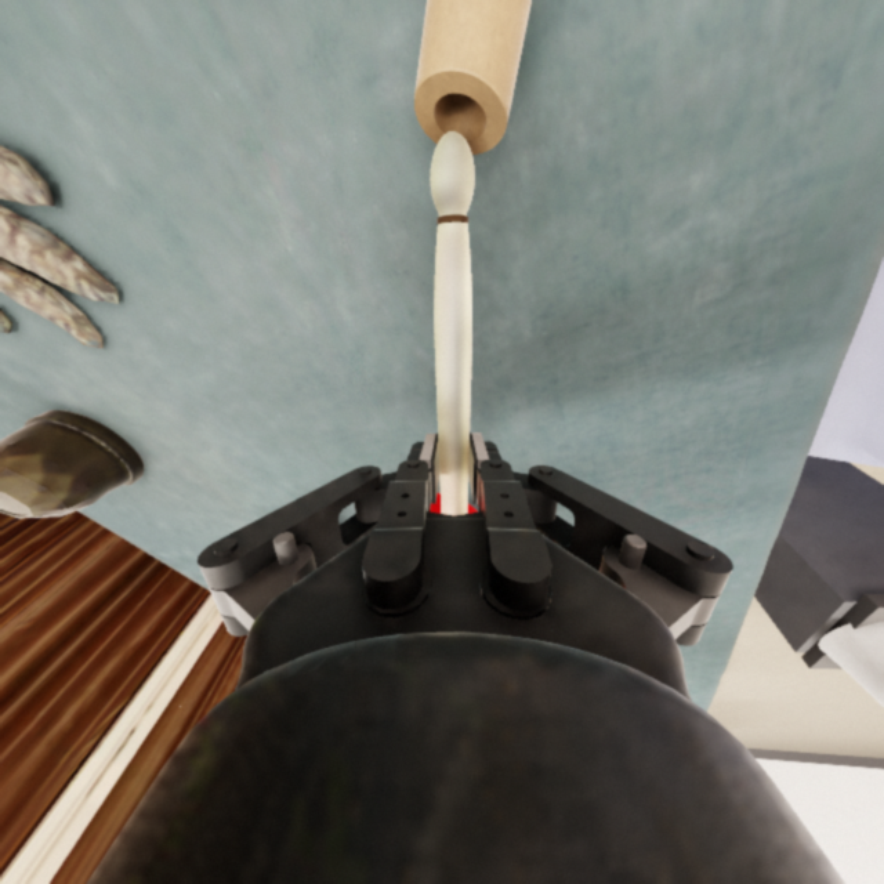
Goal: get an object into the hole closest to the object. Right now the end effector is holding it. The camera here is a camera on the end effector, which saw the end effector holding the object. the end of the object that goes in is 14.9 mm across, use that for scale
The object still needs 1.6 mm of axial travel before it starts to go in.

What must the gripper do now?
Swing the object's tail end 13° left and 16° towards the camera, pivoting on its leading end. Move the object 1.8 mm right and 3.1 mm towards the camera. Then slide it straight in.
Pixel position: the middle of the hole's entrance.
(460,119)
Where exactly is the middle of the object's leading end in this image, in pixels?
(452,132)
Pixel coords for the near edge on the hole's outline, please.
(464,94)
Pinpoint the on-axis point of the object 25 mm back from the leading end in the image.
(452,229)
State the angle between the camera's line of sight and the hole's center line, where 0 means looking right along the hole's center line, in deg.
56
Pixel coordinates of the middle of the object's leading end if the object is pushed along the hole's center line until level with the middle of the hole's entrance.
(453,125)
